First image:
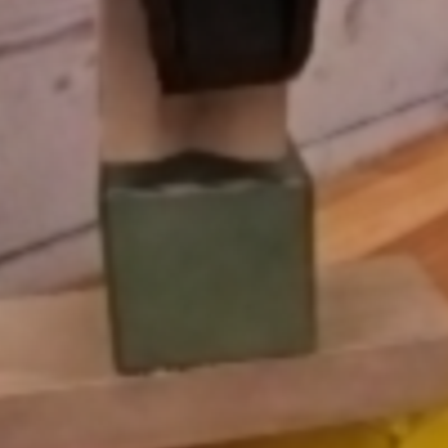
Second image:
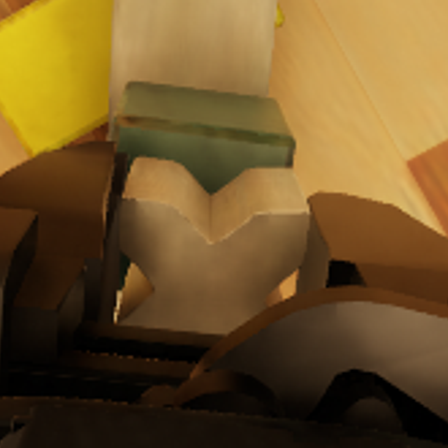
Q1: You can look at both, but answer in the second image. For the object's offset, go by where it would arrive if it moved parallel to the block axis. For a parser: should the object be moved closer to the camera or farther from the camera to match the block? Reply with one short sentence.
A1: It should be moved closer to the camera.

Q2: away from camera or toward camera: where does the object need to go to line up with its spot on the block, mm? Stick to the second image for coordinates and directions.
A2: toward camera, 2.2 mm

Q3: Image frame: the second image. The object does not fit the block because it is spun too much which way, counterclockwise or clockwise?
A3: counterclockwise

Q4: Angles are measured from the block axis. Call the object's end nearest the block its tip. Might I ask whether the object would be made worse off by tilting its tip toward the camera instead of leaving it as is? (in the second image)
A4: No

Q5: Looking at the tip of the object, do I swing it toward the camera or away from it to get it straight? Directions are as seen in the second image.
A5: Toward

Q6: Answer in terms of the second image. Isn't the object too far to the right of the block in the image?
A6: Yes

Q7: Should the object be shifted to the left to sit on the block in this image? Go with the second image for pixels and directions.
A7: Yes

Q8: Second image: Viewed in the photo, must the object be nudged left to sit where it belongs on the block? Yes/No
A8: Yes
